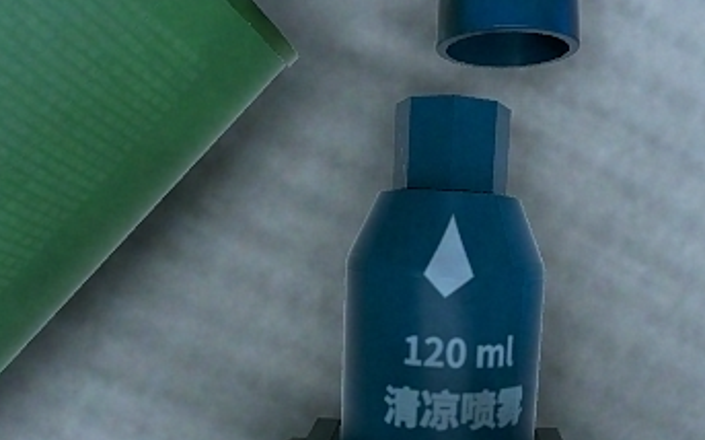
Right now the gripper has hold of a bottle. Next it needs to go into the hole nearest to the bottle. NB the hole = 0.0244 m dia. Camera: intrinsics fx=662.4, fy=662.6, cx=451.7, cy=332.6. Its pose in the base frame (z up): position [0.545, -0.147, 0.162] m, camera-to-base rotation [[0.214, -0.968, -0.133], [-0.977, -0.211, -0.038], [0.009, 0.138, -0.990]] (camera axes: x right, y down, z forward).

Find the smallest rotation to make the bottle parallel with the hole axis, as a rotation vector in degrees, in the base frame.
[0, 0, 3]

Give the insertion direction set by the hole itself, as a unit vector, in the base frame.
[0.98, 0.22, 0.00]

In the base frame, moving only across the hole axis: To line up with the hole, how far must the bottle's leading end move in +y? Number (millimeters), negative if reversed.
-10.7

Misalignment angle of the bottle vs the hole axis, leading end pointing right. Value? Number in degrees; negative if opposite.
+3

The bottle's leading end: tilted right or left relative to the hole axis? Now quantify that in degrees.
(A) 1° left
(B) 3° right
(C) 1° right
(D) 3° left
B

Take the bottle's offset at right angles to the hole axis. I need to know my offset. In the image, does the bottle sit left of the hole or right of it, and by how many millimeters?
Left of it, 10.9 mm

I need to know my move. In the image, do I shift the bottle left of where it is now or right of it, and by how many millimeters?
Right of it, 10.9 mm
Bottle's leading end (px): [453, 106]
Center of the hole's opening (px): [507, 50]
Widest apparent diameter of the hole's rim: 123 px
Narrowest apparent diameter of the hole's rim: 35 px
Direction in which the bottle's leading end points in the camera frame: [0.05, -0.99, -0.14]
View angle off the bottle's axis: 79°
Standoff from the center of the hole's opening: 11.0 mm
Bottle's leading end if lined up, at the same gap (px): [506, 106]
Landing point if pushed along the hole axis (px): [453, 50]
